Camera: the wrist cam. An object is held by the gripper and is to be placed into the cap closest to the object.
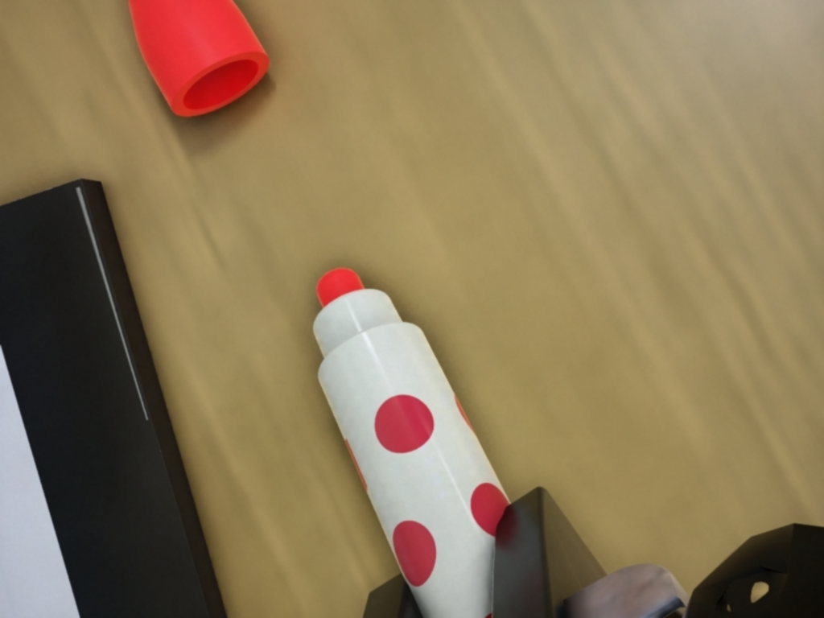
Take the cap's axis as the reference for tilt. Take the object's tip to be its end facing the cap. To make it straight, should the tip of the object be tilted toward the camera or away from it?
The tip should be tilted 24.0° toward the camera.
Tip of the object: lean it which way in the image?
Left
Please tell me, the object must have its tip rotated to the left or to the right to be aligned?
To the left.
